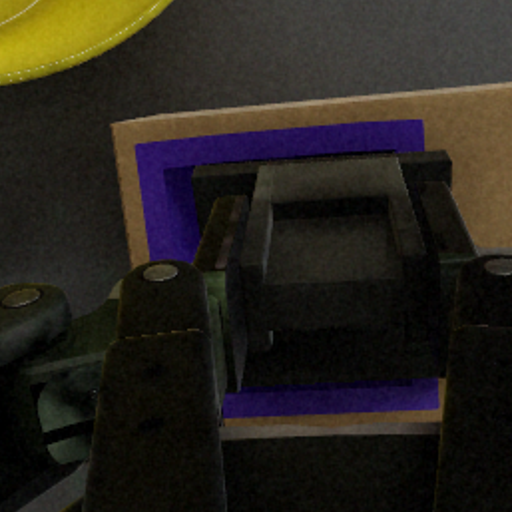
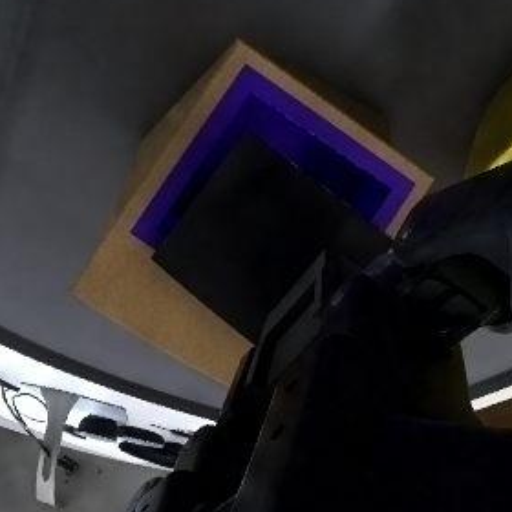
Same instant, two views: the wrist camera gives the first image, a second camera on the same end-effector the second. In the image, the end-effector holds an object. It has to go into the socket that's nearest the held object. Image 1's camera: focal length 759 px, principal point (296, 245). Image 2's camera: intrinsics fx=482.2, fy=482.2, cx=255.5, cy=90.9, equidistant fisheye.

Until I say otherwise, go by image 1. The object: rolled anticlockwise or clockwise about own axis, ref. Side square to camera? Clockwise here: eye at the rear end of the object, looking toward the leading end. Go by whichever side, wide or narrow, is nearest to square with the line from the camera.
Anticlockwise
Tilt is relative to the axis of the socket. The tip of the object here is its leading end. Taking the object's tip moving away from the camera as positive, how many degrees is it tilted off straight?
-10°
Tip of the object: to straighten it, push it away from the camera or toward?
Away
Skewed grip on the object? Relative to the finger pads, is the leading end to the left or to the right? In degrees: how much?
0 deg
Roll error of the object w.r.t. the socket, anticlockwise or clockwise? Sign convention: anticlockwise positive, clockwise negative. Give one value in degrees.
-2
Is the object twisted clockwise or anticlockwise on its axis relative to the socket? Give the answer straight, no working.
Clockwise
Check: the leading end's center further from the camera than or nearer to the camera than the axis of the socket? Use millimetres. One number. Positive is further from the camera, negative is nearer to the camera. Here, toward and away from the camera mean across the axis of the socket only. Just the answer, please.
-7.1
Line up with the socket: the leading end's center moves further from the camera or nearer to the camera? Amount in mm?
Further, 7.1 mm
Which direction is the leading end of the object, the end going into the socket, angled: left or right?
left
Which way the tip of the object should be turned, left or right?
It should be turned to the right.
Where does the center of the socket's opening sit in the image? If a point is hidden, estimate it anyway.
(289, 278)
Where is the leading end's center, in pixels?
(327, 274)
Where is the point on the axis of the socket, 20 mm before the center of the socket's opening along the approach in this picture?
(280, 300)
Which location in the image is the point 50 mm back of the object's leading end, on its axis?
(331, 395)
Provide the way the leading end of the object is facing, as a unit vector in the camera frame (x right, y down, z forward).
[0.02, -0.42, 0.91]
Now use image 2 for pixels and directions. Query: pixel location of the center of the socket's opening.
(276, 211)
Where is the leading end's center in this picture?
(268, 250)
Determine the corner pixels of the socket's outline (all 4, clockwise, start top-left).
(251, 91), (393, 189), (298, 317), (155, 229)
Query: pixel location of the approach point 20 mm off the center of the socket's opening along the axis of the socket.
(282, 228)
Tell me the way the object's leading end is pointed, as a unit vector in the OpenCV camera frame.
[0.15, 0.06, 0.99]
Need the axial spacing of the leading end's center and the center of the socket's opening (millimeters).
10.8 mm
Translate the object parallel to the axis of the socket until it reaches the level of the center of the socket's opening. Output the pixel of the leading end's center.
(265, 240)
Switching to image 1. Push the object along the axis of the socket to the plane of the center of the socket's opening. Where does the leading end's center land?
(330, 264)
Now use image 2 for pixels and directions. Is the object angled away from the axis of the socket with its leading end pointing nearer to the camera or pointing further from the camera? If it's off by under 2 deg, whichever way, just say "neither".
Further
